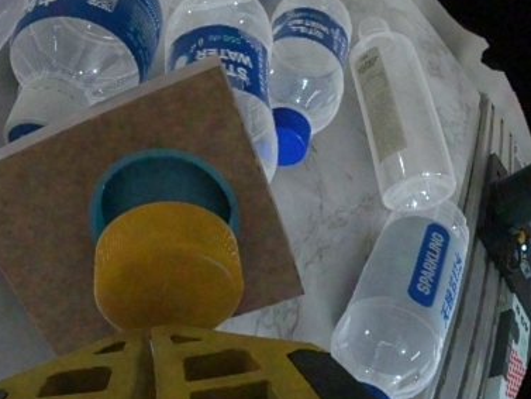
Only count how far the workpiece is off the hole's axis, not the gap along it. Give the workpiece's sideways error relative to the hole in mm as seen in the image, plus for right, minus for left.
+2.4 mm

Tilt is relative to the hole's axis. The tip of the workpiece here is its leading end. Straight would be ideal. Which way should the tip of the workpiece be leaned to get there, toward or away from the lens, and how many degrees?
Away from the lens, 13°

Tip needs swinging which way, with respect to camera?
Away from the camera.

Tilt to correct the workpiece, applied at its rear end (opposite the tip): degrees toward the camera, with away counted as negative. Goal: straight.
13°

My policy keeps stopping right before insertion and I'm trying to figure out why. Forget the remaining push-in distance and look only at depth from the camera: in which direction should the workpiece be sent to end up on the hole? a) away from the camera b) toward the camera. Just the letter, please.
b

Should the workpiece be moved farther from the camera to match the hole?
No

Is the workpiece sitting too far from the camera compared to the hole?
Yes

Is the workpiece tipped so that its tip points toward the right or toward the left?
Its tip points toward the left.

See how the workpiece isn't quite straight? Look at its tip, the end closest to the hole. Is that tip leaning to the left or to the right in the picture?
Left
